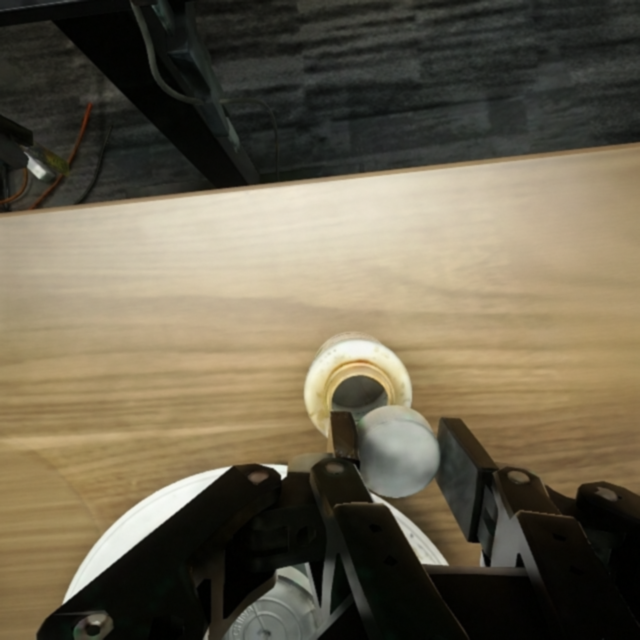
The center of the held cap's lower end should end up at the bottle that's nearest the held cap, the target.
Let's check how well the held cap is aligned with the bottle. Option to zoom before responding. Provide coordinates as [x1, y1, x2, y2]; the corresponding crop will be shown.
[250, 290, 490, 530]
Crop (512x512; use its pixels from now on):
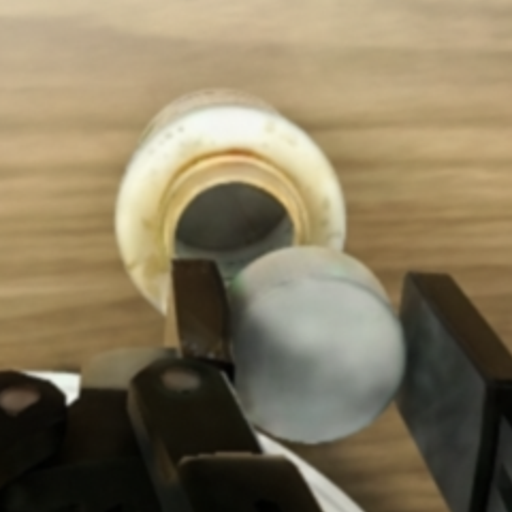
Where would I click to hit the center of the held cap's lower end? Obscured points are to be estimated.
[302, 328]
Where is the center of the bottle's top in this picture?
[235, 243]
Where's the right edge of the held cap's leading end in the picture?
[391, 326]
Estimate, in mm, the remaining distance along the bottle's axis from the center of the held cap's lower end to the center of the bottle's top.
Hard to tell from nearly end-on: roughly 3 to 21 mm. A side view would settle it.
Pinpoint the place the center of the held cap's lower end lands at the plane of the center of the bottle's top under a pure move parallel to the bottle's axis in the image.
[297, 316]
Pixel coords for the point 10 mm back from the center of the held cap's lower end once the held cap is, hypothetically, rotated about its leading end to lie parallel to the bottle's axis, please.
[309, 346]
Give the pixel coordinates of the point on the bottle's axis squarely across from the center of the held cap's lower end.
[237, 252]
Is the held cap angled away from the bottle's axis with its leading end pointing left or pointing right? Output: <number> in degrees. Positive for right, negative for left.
-5
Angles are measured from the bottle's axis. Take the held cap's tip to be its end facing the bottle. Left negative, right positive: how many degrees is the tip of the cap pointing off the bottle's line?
-5°
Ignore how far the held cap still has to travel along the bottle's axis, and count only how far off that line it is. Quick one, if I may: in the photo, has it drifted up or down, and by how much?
Down, 11.7 mm
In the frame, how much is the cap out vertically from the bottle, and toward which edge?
11.7 mm, toward the bottom edge
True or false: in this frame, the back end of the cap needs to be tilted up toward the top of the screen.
True
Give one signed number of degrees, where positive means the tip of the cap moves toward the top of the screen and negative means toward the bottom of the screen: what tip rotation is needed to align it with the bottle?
-11
